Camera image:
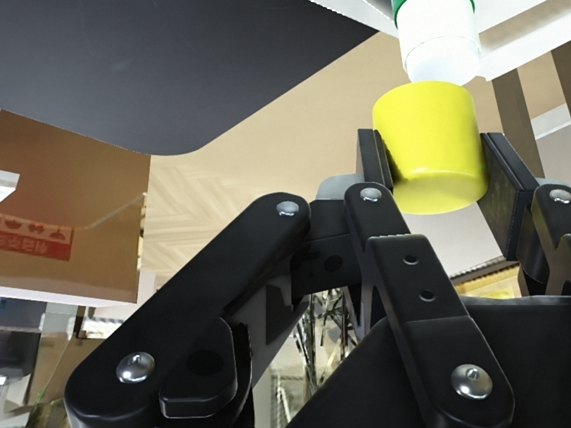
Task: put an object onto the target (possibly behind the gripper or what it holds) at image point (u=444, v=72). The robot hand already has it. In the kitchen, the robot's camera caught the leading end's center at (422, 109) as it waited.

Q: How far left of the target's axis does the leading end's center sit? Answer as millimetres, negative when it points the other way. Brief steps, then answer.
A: Leading end at (422, 109), target at (444, 72)
Gap along the axis ≈ 19.6 mm
Pushed straight on, it lands at (414, 58)
Its miss has a component of 27.0 px left
Scale that way ≈ 3.03 px/mm
Offset = 27.0 / 3.03 = 8.9 mm
=> +8.9

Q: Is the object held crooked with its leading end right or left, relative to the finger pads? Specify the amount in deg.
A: Left, 2°

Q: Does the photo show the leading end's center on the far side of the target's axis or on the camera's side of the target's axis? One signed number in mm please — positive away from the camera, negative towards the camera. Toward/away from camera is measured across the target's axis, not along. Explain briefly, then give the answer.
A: Leading end at (422, 109), target at (444, 72)
Gap along the axis ≈ 19.6 mm
Pushed straight on, it lands at (414, 58)
Its miss has a component of 18.2 px towards the camera
Scale that way ≈ 1.75 px/mm
Offset = 18.2 / 1.75 = 10.4 mm
=> -10.4

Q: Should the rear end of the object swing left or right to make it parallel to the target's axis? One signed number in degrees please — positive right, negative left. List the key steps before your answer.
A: Leading end at (422, 109)
20 mm back along its center line: (430, 166)
If it were straight, that would be at (430, 166)
The difference has a component of 0.5 px left
At about 3.45 px/mm, that's 0.5 / 3.45 = 0.1 mm
Its rear end leans asin(0.1 / 20) = 0° that way
=> 0
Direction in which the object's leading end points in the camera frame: [-0.04, -0.87, 0.50]
